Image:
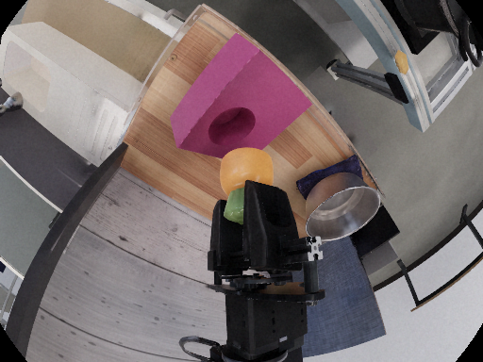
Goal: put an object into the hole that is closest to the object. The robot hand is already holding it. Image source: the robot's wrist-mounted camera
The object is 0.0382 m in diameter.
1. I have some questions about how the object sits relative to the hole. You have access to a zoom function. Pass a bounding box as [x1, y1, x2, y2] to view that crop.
[140, 70, 280, 210]
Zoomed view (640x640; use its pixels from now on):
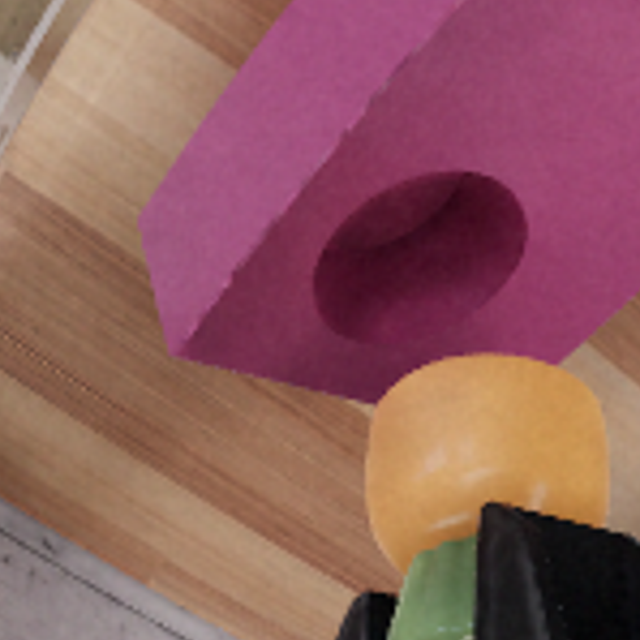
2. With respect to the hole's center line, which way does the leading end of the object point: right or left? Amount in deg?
21° right
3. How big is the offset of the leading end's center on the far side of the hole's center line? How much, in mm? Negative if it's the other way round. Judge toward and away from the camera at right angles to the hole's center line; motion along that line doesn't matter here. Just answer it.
8.9
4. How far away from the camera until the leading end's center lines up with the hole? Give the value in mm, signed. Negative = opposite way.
-8.9
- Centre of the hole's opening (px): [422, 264]
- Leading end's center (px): [486, 421]
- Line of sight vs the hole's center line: 48°
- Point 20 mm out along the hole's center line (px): [467, 347]
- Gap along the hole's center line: 28.4 mm
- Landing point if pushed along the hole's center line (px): [423, 300]
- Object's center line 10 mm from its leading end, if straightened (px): [511, 470]
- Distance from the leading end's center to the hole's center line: 9.3 mm
